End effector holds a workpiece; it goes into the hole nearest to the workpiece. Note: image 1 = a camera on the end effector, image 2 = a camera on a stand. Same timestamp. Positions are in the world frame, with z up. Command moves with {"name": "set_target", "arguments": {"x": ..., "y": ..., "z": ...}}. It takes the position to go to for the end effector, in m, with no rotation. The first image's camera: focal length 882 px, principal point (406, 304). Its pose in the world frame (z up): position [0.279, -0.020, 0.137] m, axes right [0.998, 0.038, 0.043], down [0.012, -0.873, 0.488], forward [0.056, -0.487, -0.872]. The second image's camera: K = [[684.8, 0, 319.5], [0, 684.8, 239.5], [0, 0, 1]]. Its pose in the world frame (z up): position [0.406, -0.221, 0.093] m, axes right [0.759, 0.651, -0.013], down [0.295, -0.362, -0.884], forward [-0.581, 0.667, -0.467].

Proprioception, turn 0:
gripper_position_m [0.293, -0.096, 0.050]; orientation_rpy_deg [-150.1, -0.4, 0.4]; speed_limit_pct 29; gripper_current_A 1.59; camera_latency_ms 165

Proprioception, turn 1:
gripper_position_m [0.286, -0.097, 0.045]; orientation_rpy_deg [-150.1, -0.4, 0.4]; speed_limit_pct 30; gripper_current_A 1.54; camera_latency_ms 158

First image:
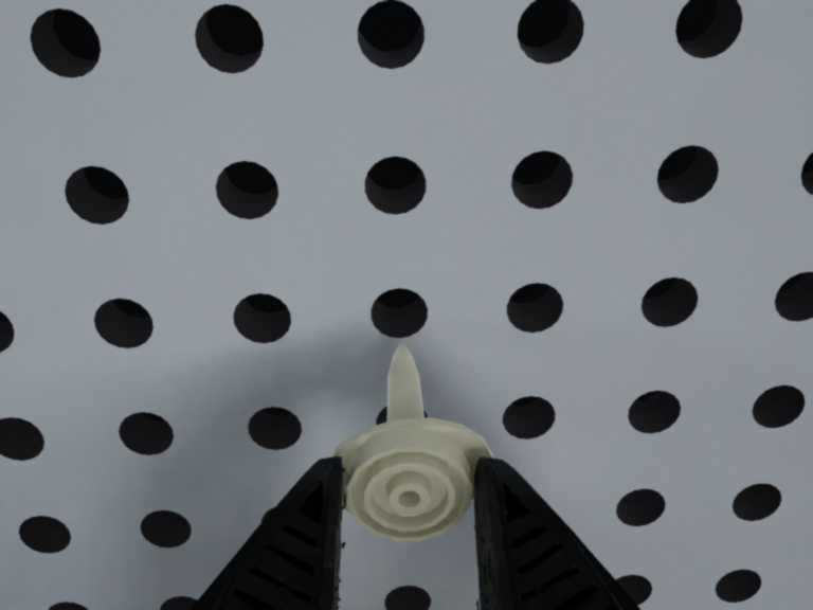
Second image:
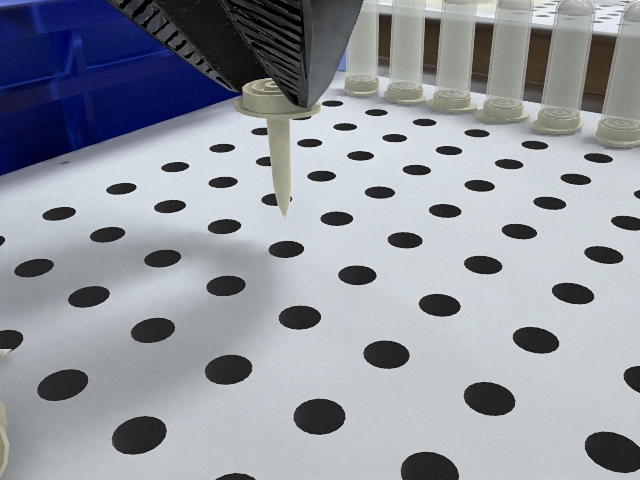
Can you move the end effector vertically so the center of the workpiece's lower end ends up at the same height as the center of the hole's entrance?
{"name": "set_target", "arguments": {"x": 0.286, "y": -0.097, "z": 0.036}}
